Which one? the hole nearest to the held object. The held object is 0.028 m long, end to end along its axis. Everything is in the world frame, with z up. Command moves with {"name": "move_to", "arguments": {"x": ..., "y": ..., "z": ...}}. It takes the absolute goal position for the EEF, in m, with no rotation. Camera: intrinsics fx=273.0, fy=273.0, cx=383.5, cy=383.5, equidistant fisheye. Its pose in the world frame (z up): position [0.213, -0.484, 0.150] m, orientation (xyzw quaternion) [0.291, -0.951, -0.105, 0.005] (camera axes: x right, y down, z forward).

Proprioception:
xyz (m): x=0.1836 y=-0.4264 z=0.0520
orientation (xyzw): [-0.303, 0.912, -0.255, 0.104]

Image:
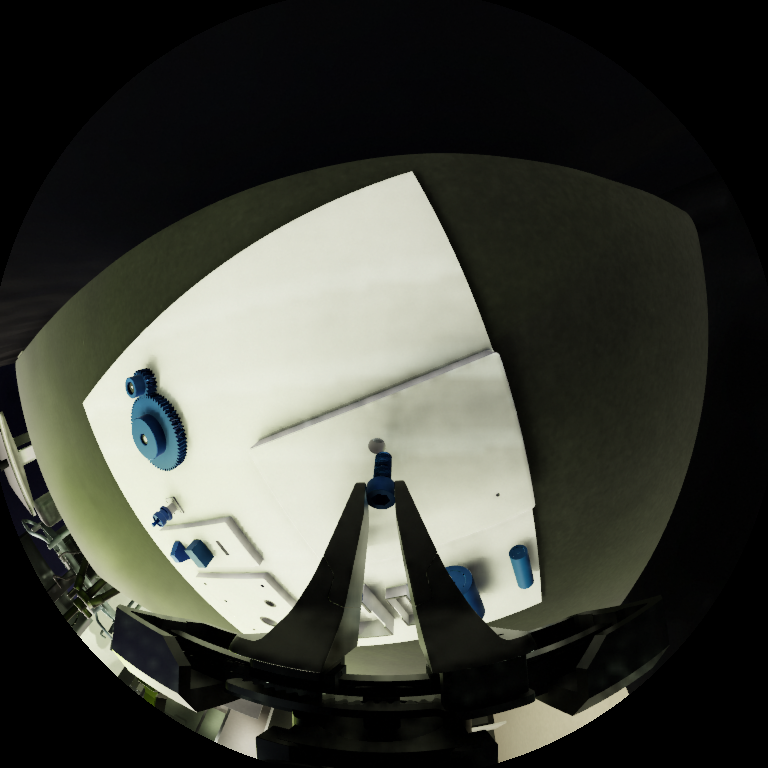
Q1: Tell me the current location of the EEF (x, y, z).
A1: x=0.1836 y=-0.4264 z=0.0520
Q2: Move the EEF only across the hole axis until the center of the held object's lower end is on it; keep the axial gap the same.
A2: {"name": "move_to", "arguments": {"x": 0.1877, "y": -0.4255, "z": 0.0520}}
